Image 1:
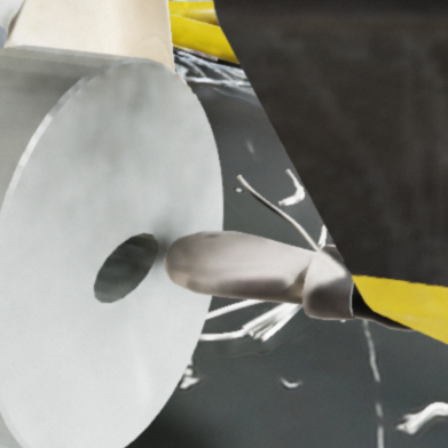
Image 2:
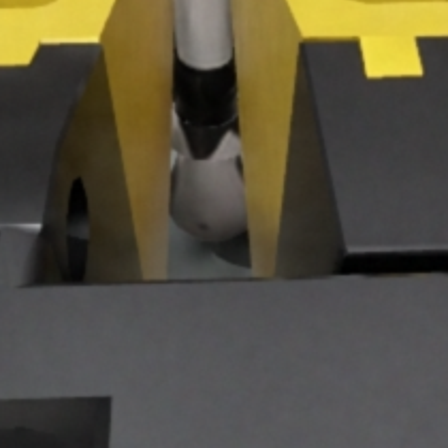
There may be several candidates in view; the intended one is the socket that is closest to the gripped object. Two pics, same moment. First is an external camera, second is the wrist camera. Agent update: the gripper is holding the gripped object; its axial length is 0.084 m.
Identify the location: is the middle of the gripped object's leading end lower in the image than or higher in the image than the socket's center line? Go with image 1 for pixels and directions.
Higher
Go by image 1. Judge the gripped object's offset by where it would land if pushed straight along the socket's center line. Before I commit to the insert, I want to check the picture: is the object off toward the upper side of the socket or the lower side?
It's off toward the upper side in the picture.
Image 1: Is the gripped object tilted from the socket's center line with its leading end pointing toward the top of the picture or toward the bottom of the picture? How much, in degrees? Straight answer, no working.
1 deg down
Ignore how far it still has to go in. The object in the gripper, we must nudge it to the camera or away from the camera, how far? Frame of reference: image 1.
To the camera, 8.6 mm.
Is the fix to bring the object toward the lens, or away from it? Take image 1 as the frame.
Toward the lens, 8.6 mm.
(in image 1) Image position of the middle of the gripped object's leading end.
[170, 253]
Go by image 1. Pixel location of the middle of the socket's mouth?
[127, 267]
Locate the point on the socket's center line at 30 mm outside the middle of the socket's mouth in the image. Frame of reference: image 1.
[296, 304]
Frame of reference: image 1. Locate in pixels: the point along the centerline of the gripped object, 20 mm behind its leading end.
[277, 273]
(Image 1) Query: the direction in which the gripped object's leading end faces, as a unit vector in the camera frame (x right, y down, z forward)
[-0.90, -0.17, 0.41]
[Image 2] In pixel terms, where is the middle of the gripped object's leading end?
[212, 234]
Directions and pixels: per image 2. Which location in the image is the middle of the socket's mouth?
[257, 249]
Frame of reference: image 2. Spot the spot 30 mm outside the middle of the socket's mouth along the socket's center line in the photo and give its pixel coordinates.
[265, 142]
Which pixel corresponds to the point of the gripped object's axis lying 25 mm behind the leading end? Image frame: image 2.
[210, 146]
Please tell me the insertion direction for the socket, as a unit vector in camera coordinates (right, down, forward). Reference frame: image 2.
[-0.03, 0.58, 0.82]
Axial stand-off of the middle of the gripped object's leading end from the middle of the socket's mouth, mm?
2.5 mm
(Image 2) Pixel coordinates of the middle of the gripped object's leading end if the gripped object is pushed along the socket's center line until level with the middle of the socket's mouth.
[212, 242]
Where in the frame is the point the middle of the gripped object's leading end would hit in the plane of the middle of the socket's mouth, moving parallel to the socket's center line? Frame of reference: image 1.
[158, 250]
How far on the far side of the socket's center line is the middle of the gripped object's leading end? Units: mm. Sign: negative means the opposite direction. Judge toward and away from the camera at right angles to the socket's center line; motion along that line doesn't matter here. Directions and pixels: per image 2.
+1.5
